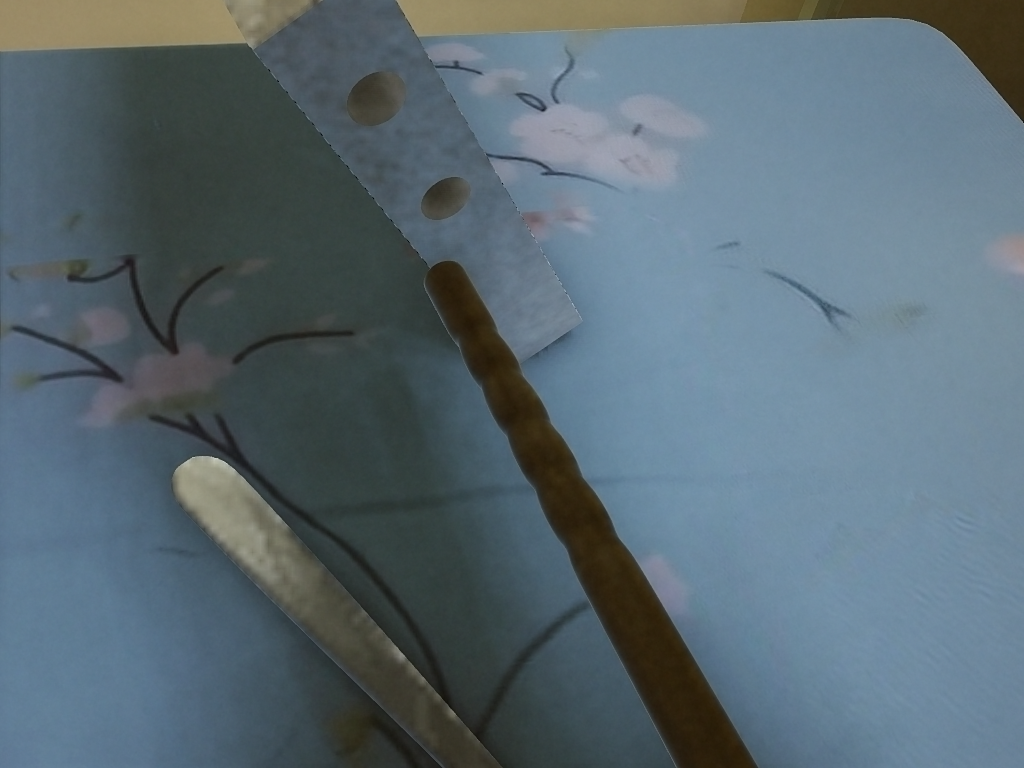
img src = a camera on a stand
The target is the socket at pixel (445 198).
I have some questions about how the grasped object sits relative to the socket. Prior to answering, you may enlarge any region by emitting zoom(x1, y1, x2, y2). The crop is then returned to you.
zoom(320, 120, 580, 380)
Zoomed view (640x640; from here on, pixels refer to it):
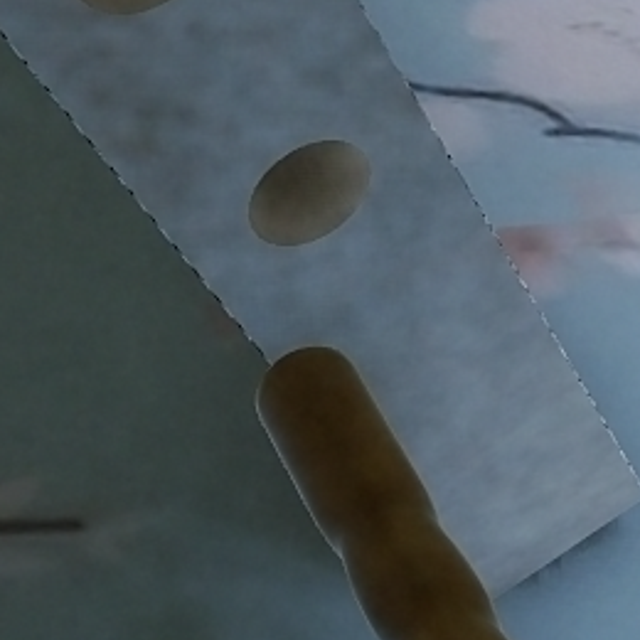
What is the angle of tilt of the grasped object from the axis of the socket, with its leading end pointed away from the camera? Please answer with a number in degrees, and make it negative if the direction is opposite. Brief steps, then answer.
If it were straight, the grasped object would be seen about 53° from end-on
It's seen about 40° from end-on
Its rear end leans 53 - 40 = 13° nearer to the camera, so its leading end points further from the camera
Final answer: 13
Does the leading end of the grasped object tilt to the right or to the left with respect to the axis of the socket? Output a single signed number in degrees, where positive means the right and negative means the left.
2
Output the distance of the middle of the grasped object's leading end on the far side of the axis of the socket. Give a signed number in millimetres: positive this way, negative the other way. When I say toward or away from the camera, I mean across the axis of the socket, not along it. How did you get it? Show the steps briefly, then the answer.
Leading end at [303, 384], socket at [310, 194]
Gap along the axis ≈ 8.9 mm
Pushed straight in, it lands at [251, 302]
Its miss has a component of 58.8 px further from the camera
Scale that way ≈ 8.97 px/mm
Offset = 58.8 / 8.97 = 6.6 mm
Final answer: 6.6
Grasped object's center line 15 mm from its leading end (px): [372, 510]
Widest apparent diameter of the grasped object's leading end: 108 px
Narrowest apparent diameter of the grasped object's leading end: 83 px
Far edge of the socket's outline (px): [332, 231]
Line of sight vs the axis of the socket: 50 degrees
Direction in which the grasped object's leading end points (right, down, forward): [-0.36, -0.64, 0.68]
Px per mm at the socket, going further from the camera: 9.3
